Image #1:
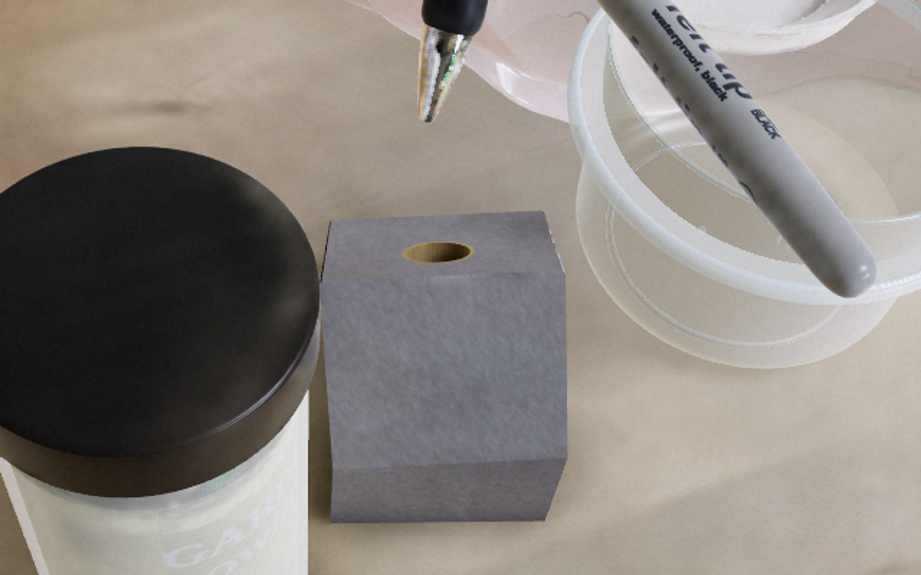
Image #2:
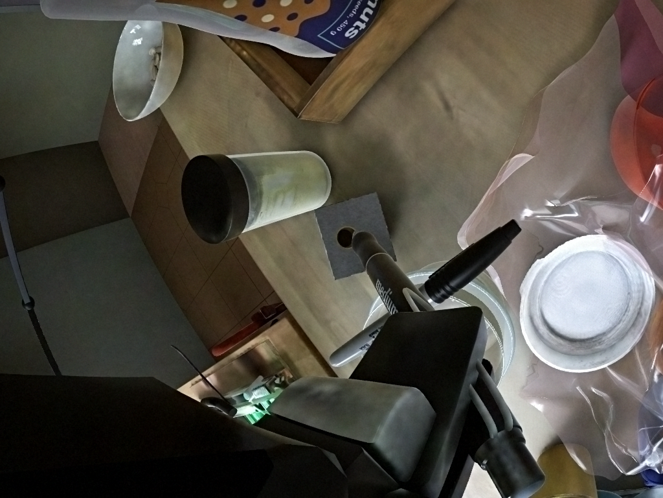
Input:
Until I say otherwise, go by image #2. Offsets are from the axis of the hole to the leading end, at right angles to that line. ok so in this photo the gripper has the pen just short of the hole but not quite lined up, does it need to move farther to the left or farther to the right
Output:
farther to the left
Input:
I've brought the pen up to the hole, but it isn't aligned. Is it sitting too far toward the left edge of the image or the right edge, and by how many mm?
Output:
The right edge, 3 mm
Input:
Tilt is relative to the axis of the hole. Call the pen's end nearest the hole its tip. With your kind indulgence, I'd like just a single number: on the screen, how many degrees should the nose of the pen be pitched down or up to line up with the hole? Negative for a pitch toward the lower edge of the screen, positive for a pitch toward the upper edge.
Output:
-16°
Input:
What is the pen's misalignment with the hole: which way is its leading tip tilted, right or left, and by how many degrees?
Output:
Left, 3 degrees
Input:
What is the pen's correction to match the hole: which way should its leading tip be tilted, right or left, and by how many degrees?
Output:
Right, 3 degrees
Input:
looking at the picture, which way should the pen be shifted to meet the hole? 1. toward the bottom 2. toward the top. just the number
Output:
1
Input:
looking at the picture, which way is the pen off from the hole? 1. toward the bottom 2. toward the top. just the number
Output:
2
